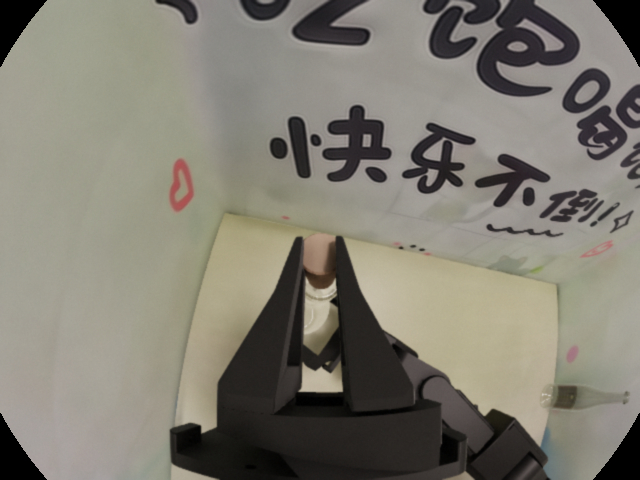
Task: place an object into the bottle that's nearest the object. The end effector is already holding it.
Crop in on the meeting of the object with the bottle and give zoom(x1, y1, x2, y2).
zoom(290, 240, 390, 340)
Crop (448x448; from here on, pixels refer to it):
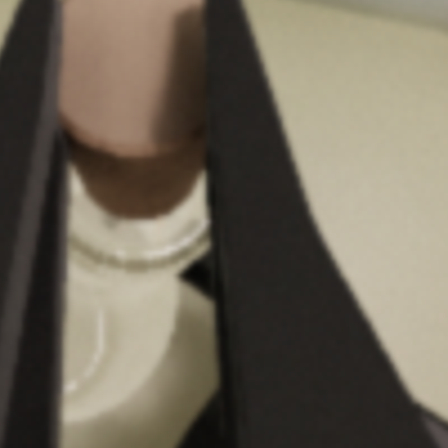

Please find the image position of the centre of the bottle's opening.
[137, 170]

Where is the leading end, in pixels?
[139, 164]

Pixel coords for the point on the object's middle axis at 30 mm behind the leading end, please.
[138, 68]

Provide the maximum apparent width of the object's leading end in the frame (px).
125 px

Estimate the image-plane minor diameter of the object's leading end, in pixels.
115 px

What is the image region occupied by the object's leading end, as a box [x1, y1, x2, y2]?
[77, 107, 201, 223]

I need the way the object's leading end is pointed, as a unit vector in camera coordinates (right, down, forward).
[0.01, 0.49, 0.87]

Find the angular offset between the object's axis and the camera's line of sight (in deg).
20.7°

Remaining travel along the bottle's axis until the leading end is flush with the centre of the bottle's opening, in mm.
Unclear when looking along the axis: probably 0 to 10 mm. A look from the side would settle it.

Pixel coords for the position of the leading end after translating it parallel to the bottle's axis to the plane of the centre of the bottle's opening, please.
[136, 168]

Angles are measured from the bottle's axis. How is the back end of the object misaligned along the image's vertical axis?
Tilted up

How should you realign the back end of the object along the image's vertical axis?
Tilt it down

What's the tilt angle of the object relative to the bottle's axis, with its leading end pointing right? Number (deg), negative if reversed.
7.7

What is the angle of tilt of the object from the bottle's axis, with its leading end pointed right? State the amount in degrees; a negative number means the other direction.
7.7
